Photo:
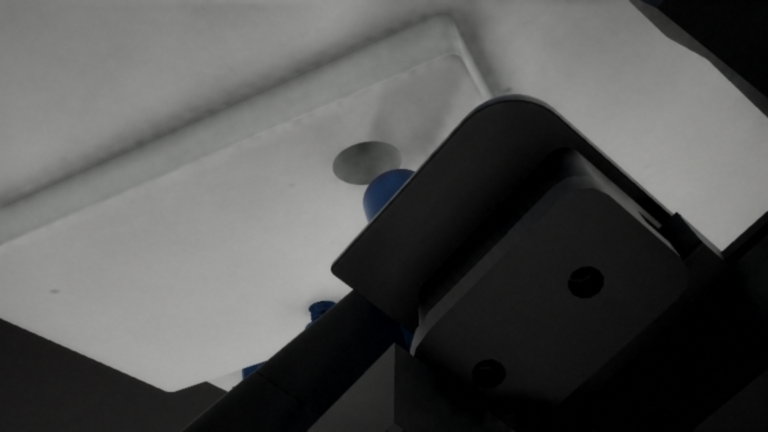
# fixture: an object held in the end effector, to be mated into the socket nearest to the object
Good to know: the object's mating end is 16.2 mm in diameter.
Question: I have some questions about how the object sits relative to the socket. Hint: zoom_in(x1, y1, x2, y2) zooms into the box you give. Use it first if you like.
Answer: zoom_in(320, 80, 500, 260)
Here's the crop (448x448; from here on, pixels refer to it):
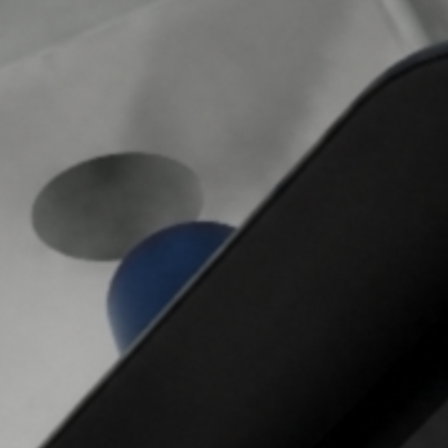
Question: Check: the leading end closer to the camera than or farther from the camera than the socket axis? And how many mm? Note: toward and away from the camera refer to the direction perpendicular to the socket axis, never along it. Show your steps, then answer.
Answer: Leading end at (191, 295), socket at (118, 209)
Gap along the axis ≈ 12.6 mm
Pushed straight in, it lands at (170, 189)
Its miss has a component of 10.4 px closer to the camera
Scale that way ≈ 6.25 px/mm
Offset = 10.4 / 6.25 = 1.7 mm
Answer: 1.7 mm closer
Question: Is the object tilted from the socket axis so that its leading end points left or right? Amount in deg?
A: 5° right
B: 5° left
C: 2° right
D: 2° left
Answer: B
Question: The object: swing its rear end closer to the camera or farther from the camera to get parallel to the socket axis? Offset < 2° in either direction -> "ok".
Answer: farther
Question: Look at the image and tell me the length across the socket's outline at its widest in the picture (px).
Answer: 174
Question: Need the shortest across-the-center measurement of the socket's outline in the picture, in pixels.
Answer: 104
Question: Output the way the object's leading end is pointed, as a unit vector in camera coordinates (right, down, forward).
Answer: [-0.19, -0.51, 0.84]
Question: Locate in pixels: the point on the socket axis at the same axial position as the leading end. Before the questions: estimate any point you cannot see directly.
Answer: (137, 316)
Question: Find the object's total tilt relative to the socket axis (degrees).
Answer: 25
